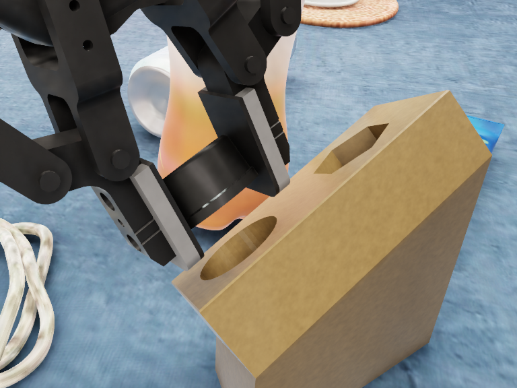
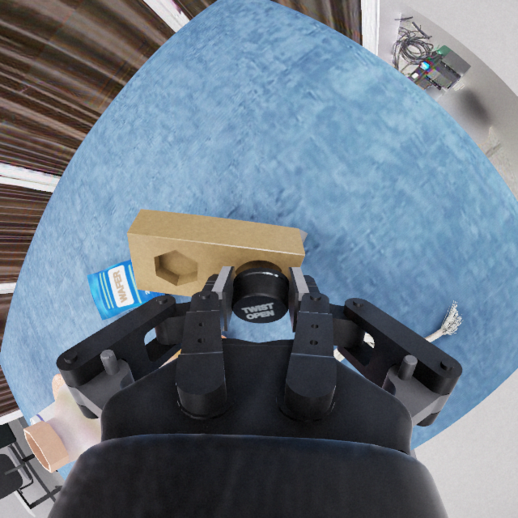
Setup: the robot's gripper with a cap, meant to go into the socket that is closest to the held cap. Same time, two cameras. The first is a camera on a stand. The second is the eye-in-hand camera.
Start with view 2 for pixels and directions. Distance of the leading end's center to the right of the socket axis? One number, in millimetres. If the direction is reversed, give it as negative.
+1.5
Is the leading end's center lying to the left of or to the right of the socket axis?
Right
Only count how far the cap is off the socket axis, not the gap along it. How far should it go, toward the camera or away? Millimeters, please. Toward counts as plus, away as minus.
-13.7 mm
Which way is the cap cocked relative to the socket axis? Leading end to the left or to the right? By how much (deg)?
4 degrees right
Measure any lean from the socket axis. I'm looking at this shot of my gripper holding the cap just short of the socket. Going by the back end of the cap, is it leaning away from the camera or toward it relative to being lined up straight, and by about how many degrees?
Away from the camera, 6°
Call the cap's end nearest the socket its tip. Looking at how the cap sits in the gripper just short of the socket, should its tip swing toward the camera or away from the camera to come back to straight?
Its tip should swing 6° away from the camera.
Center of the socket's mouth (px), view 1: [238, 247]
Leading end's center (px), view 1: [217, 205]
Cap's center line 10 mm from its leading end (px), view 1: [198, 180]
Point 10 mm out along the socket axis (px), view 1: [220, 225]
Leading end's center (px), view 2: [261, 285]
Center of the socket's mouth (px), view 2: [258, 278]
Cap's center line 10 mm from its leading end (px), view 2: [260, 300]
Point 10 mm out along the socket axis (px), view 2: [259, 290]
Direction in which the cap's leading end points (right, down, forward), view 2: [0.03, -0.74, 0.67]
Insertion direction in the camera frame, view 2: [-0.03, -0.67, 0.75]
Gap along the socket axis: 18.8 mm
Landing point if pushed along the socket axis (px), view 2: [260, 263]
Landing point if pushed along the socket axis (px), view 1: [252, 249]
